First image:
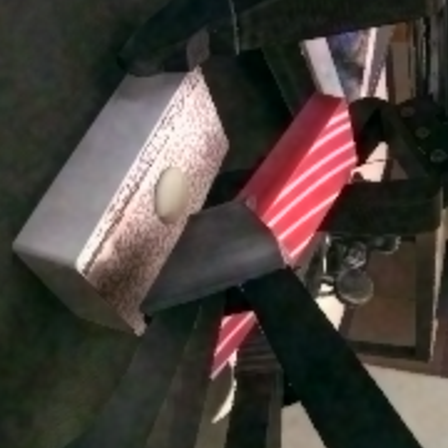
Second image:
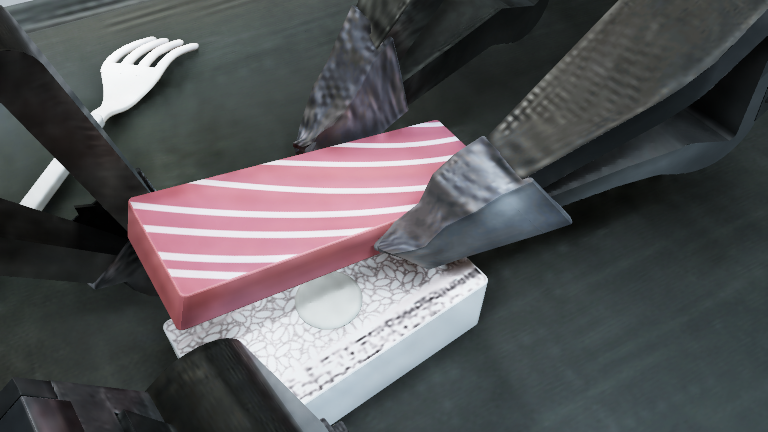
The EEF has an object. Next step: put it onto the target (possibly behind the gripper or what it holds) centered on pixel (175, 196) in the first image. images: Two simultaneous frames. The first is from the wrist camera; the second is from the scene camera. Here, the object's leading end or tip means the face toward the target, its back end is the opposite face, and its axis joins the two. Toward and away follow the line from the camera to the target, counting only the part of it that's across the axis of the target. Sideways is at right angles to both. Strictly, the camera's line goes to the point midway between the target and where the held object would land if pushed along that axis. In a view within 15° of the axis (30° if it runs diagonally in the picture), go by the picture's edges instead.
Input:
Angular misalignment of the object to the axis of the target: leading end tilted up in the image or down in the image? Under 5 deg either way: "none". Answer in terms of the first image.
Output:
Up
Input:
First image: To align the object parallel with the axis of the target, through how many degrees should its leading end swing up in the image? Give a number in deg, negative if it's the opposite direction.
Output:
-11
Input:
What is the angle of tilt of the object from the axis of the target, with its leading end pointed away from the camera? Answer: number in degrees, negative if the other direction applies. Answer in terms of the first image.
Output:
9
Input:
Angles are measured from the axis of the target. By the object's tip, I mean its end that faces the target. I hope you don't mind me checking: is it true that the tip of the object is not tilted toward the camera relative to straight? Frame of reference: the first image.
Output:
Yes
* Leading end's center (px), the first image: (252, 223)
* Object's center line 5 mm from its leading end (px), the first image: (269, 229)
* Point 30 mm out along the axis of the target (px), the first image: (283, 209)
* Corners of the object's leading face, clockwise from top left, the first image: (314, 89), (330, 153), (181, 366), (140, 318)
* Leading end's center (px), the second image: (325, 222)
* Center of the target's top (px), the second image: (328, 296)
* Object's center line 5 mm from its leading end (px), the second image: (329, 205)
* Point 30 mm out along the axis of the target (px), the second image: (320, 215)
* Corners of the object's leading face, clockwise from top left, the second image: (124, 236), (424, 147), (488, 211), (179, 333)
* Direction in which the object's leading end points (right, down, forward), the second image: [-0.22, 0.70, 0.68]
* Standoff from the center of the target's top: 22 mm
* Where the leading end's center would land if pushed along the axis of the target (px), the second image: (330, 280)
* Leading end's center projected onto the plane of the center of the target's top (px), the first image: (175, 212)
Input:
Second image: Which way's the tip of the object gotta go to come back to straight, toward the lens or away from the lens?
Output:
Away
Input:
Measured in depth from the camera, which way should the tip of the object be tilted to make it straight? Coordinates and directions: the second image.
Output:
Away from the camera
